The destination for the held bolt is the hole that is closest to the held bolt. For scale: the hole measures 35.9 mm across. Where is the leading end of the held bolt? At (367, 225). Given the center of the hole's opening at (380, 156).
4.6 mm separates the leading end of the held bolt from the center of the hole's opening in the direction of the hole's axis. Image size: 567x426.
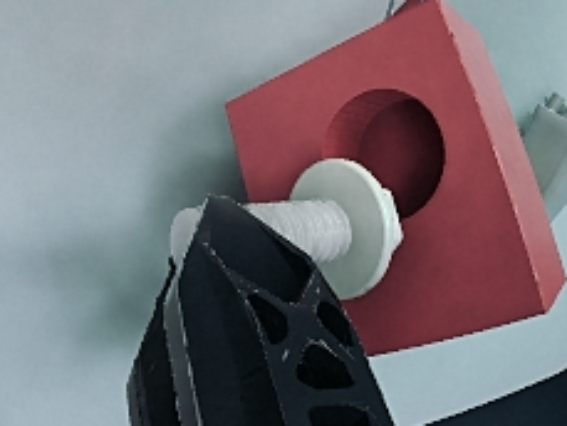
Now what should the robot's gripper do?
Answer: Tilt the held bolt's back end 15° nearer to the camera, pivoting on its leading end. Move the held bolt 17.9 mm toward the top of the picture and 2.2 mm nearer to the camera. Then push it straight in.
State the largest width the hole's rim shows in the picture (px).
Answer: 136
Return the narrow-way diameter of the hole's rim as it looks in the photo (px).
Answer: 123
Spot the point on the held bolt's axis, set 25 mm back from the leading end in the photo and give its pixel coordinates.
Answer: (295, 234)
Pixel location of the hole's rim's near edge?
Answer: (445, 150)
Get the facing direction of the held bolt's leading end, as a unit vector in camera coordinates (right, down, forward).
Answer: [0.75, 0.07, 0.65]
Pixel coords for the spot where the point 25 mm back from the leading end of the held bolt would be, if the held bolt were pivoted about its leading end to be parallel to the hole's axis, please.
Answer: (318, 233)
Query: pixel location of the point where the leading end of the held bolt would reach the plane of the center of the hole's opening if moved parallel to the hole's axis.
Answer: (375, 224)
